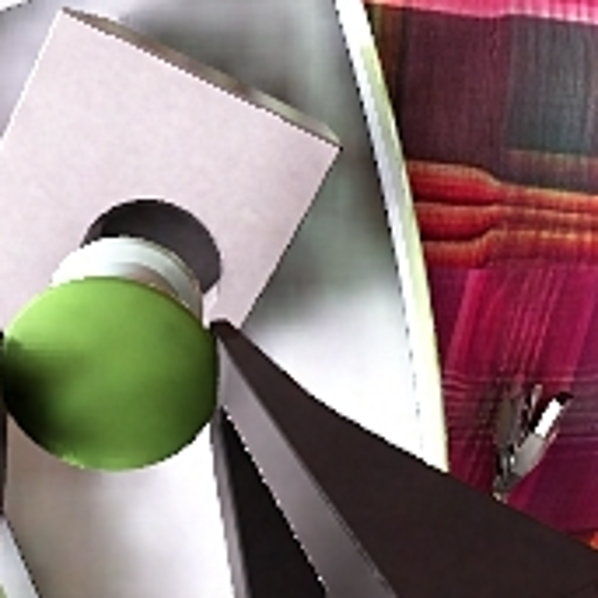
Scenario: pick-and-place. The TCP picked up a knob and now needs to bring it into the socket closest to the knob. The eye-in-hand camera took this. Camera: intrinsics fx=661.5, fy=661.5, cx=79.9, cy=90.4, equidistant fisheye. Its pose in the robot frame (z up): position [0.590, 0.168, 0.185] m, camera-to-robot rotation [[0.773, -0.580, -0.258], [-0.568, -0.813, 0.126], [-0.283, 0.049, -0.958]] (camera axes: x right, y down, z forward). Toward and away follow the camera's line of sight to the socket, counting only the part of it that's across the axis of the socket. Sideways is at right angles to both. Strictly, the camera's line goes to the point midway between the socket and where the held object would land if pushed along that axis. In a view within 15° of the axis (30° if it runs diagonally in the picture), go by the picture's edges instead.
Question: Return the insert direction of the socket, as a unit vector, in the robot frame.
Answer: [0.00, 0.00, -1.00]

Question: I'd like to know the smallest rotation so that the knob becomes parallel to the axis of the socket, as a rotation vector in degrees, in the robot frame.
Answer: [-5, -6, 0]

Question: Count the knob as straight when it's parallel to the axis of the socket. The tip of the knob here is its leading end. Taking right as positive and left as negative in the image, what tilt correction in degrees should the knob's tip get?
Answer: 7°

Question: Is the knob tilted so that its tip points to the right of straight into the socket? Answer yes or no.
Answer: no

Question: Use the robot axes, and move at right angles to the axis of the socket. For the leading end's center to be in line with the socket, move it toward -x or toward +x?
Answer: +x

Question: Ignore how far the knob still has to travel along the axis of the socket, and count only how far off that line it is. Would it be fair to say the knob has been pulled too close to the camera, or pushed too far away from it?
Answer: pushed

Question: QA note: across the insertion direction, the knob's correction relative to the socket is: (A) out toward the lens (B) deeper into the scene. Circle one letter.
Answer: A
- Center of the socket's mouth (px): (148, 270)
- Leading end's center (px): (124, 309)
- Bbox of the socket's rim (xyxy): [77, 199, 222, 337]
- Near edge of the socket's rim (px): (185, 209)
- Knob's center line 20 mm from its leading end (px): (113, 354)
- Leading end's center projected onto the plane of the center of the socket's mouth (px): (143, 279)
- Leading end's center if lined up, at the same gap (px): (130, 300)
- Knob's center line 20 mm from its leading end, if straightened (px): (98, 351)
